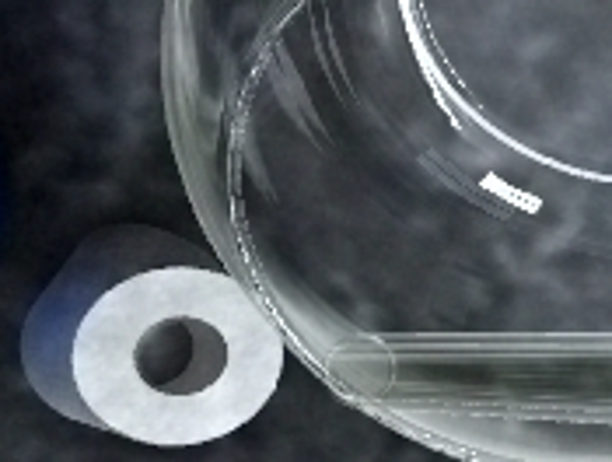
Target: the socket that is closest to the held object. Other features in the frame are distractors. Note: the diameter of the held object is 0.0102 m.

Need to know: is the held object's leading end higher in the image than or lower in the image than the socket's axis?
higher
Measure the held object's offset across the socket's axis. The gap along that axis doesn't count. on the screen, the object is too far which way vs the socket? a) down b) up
b
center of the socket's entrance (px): [182, 356]
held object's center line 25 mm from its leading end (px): [437, 373]
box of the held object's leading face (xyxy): [319, 334, 398, 406]
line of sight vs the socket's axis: 16 deg
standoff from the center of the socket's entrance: 74 mm
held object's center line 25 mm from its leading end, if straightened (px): [435, 385]
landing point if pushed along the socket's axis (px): [185, 337]
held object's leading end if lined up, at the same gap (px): [355, 392]
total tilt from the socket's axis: 4 deg
